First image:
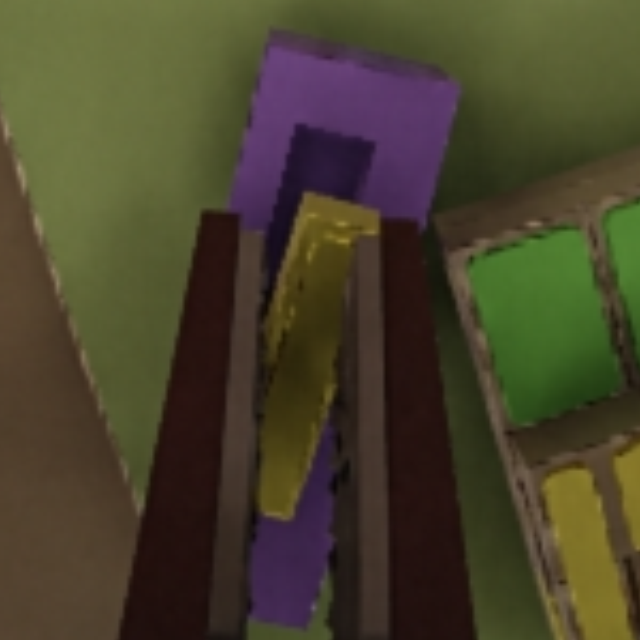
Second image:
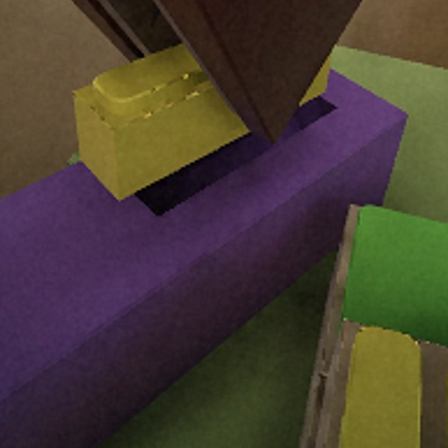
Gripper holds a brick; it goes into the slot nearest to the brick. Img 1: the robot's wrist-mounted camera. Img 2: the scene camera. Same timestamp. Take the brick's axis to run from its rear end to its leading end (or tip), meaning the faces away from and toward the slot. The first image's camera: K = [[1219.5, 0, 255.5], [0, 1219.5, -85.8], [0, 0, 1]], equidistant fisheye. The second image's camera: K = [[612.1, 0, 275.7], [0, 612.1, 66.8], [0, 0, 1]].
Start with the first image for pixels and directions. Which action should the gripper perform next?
Turn the brick 3 degrees counterclockwise, as seen from its rear end. Shift the brick 5.3 mm closer to the camera. Then guide it straight in.
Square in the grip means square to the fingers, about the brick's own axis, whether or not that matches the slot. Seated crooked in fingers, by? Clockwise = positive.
+13°
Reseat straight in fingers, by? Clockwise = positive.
-13°
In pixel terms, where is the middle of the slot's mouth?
(299, 277)
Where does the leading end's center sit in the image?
(297, 342)
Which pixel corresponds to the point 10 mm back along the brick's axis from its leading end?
(298, 377)
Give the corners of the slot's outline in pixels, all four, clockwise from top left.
(295, 123), (376, 142), (302, 422), (224, 404)
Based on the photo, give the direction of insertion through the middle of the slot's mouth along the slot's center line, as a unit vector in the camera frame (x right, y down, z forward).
[0.02, 0.02, 1.00]
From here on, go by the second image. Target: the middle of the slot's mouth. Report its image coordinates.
(236, 137)
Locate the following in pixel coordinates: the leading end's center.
(215, 122)
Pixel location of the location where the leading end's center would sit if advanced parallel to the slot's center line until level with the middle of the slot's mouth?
(212, 158)
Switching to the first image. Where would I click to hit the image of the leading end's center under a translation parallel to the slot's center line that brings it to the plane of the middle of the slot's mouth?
(297, 324)
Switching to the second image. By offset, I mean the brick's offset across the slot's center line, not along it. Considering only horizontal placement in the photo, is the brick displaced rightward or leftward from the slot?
It's displaced leftward.
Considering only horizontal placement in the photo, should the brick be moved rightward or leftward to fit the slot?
It should be moved rightward.
